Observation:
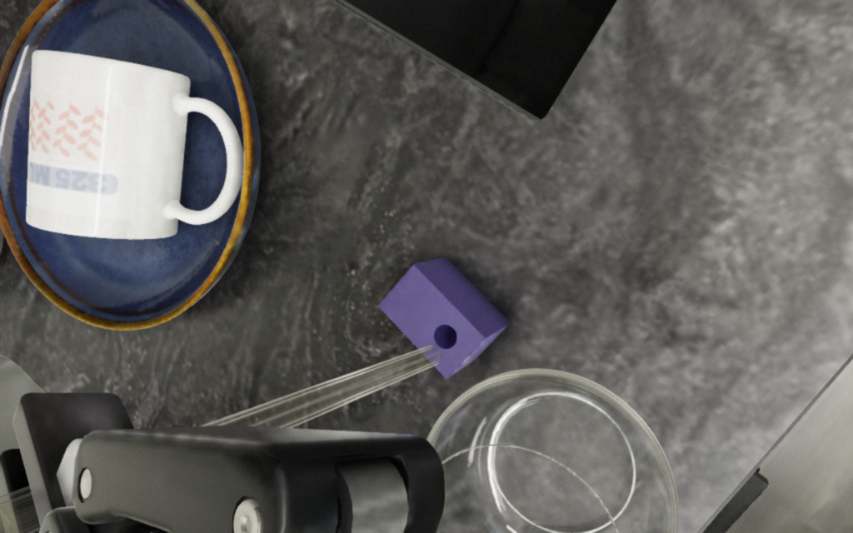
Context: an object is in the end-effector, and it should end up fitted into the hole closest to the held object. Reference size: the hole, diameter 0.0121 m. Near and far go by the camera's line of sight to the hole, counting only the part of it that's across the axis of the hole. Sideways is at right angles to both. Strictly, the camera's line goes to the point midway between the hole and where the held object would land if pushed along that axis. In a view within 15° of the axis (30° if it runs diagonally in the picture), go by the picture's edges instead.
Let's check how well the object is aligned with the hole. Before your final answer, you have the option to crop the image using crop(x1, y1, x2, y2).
crop(370, 290, 470, 390)
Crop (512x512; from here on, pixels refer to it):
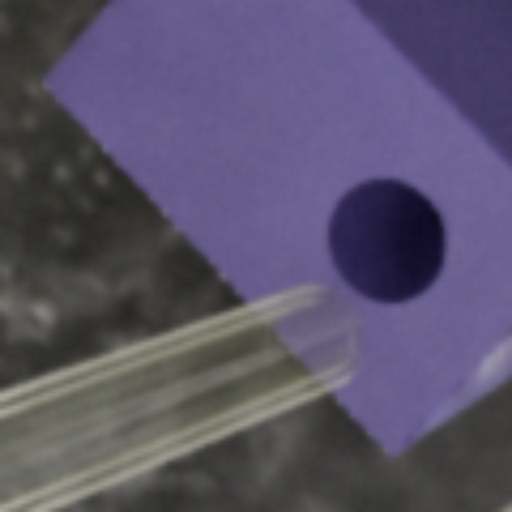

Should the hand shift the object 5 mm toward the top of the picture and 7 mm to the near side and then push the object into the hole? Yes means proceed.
No. Swing the object's rear end 3° toward the bottom of the picture, pivoting on its leading end. Then make that move, and guide it straight in.

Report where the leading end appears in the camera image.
(315, 337)

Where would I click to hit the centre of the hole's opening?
(386, 241)

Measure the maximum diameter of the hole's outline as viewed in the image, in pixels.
127 px

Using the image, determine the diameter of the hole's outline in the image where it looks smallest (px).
115 px

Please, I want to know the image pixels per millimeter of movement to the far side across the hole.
9.5

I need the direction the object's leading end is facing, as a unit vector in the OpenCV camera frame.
[0.40, -0.03, 0.92]

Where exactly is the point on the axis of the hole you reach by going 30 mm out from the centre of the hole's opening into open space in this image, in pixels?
(262, 304)

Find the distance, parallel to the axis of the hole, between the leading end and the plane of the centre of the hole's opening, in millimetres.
9 mm

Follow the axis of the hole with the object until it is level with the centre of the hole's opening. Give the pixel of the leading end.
(349, 318)
